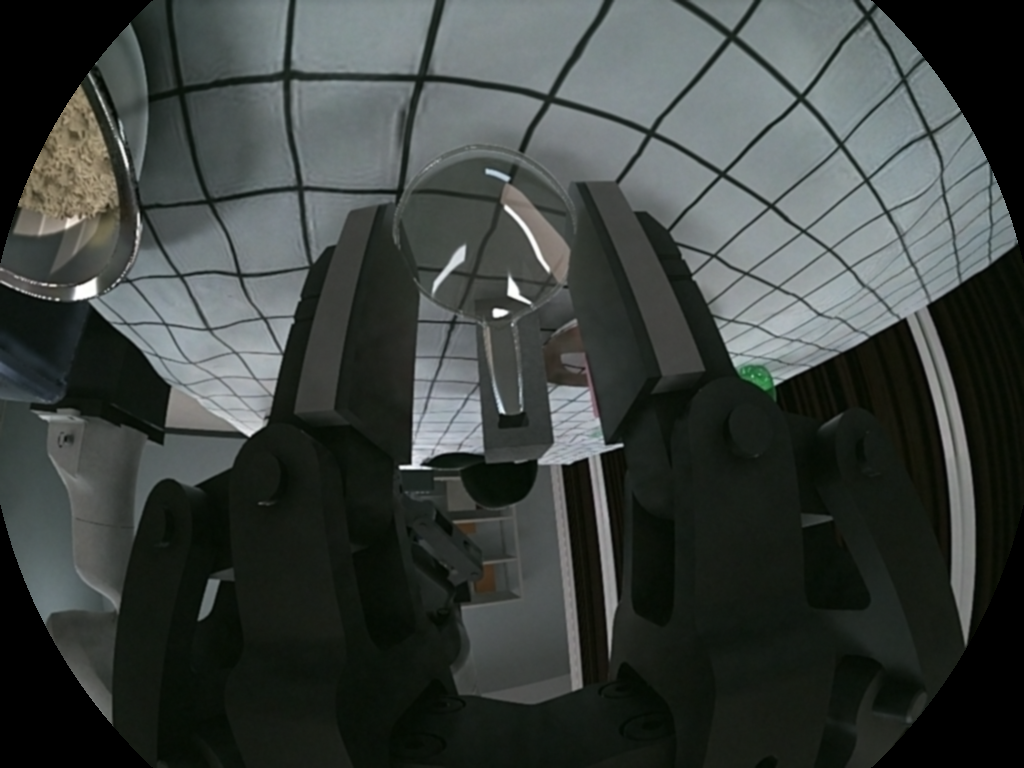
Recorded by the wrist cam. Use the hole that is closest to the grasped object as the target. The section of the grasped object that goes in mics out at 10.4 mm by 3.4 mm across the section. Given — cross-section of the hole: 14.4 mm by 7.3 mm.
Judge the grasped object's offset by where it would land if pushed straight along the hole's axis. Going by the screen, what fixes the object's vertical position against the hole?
Bring it lower
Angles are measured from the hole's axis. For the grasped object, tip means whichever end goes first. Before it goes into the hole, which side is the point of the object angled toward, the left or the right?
It's angled toward the right.
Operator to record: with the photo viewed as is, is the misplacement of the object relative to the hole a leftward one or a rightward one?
Leftward
